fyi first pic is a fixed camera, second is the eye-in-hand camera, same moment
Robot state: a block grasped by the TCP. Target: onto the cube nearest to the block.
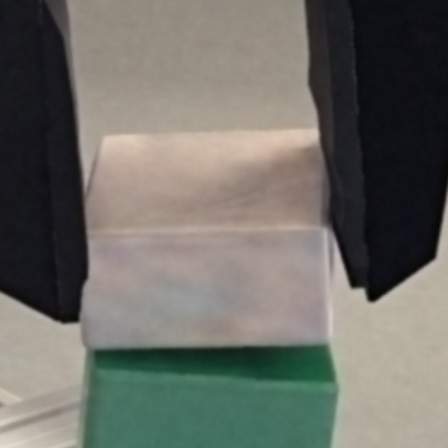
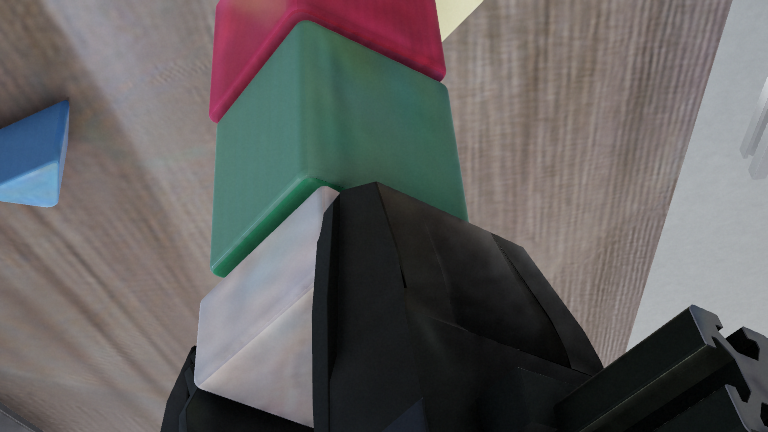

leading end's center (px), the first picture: [213, 290]
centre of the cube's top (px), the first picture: [211, 328]
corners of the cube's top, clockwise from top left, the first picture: [91, 276], [320, 292], [342, 386], [89, 368]
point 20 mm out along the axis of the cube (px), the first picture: [225, 173]
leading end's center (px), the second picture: [342, 284]
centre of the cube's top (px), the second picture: [339, 255]
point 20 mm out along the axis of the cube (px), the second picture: [347, 381]
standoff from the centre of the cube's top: 4.9 mm
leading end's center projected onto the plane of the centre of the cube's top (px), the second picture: [340, 255]
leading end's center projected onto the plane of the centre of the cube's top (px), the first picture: [210, 328]

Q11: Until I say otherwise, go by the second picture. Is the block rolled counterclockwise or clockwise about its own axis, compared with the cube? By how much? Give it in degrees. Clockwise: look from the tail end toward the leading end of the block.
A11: clockwise, 6 degrees

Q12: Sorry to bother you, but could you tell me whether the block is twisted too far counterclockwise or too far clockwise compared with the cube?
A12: Clockwise

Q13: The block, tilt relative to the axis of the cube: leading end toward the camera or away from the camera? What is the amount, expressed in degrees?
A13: away, 11 degrees

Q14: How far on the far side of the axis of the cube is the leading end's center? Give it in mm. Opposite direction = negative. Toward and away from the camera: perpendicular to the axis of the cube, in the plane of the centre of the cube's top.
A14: 0.0

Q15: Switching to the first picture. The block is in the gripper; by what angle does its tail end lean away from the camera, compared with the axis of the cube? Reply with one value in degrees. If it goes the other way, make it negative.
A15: -7

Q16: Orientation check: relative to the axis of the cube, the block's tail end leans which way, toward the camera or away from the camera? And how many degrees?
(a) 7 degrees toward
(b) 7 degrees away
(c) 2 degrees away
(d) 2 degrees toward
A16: a
